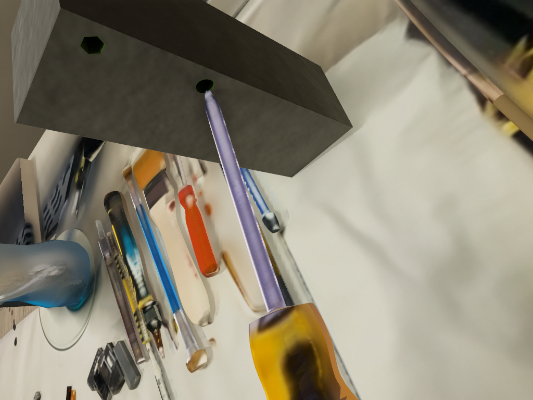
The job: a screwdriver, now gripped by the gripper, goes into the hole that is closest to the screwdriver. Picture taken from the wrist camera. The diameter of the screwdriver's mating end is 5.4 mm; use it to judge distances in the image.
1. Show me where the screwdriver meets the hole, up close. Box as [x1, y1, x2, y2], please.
[160, 50, 270, 160]
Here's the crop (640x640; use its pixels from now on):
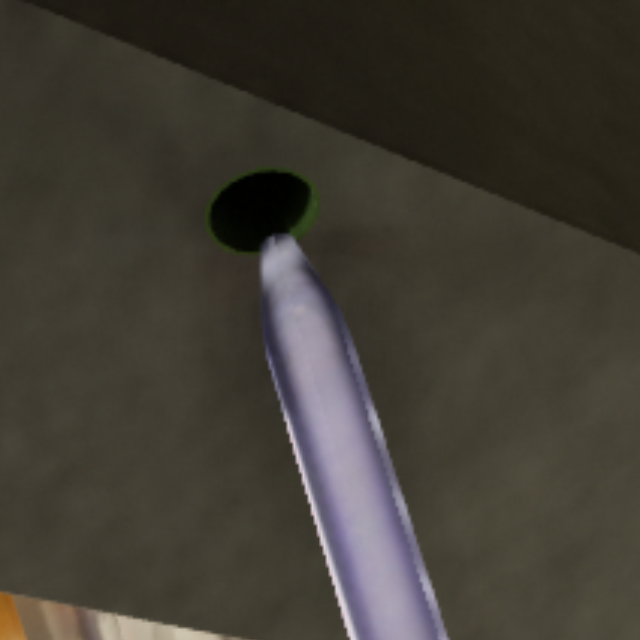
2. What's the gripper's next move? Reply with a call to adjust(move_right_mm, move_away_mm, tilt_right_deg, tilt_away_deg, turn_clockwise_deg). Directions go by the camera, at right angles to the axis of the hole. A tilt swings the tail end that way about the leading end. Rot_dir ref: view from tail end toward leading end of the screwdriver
adjust(-0.2, -2.1, 1, -2, 0)
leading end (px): (278, 246)
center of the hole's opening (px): (262, 212)
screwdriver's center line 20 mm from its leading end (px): (359, 506)
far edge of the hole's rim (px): (275, 249)
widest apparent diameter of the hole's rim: 109 px
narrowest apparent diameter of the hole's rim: 79 px
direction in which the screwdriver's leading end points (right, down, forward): [-0.30, -0.87, 0.38]
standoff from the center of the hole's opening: 1.0 mm
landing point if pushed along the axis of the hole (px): (274, 234)
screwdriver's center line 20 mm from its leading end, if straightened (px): (363, 496)
